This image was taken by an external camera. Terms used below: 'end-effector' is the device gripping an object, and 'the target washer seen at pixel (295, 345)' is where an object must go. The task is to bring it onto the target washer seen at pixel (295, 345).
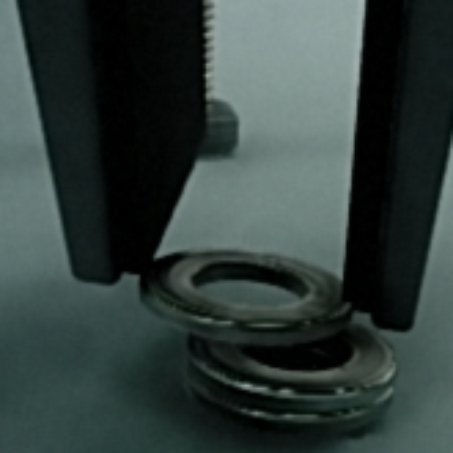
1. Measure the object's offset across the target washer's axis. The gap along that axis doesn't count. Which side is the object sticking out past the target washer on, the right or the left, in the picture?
left
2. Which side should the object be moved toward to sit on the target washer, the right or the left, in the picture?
right
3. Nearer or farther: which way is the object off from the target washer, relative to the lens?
Farther
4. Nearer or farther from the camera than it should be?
farther
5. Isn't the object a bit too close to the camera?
No
